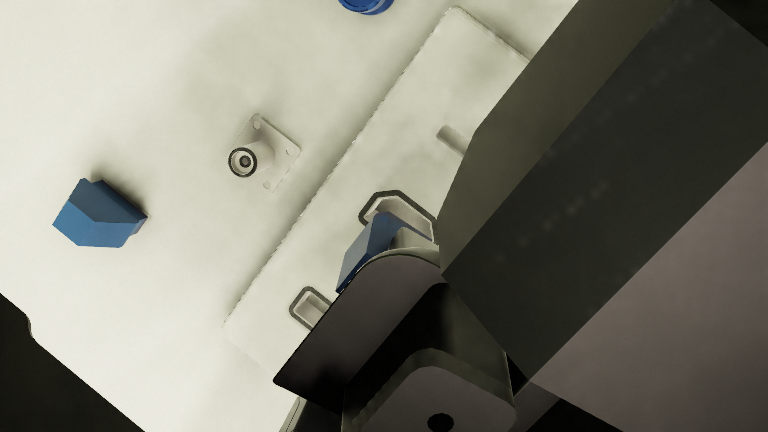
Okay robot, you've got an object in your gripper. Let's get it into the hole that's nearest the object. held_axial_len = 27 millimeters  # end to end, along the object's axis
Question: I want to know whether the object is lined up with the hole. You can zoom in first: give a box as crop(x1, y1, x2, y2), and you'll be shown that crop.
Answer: crop(340, 140, 510, 310)
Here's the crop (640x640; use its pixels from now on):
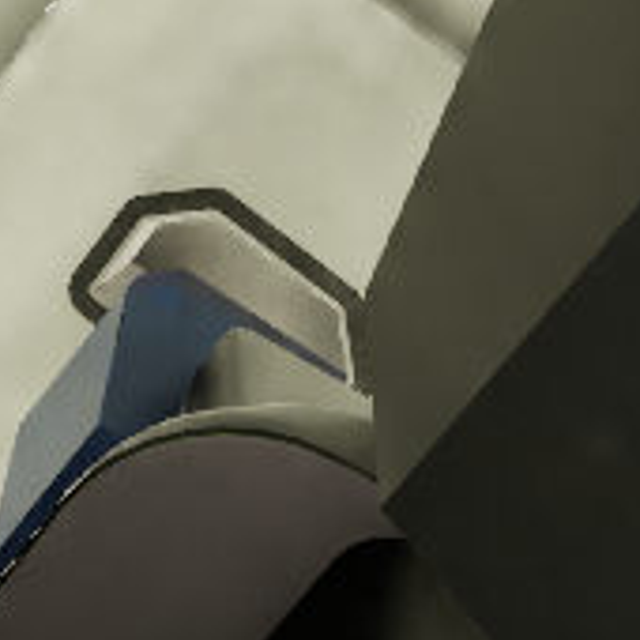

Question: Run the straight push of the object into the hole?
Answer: Not yet. Swing the object's rear end 6° left and 16° up in the image, pivoting on its leading end. Move the object 0.0056 m left and 0.0037 m down in the image. Then guide it straight in.
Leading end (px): [230, 366]
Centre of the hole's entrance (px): [234, 317]
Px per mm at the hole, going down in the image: 13.3
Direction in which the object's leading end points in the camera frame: [0.10, -0.46, 0.88]

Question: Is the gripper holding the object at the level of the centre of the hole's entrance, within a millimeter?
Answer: No
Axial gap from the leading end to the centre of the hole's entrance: 0.0306 m
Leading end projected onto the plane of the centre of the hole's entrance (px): [309, 271]
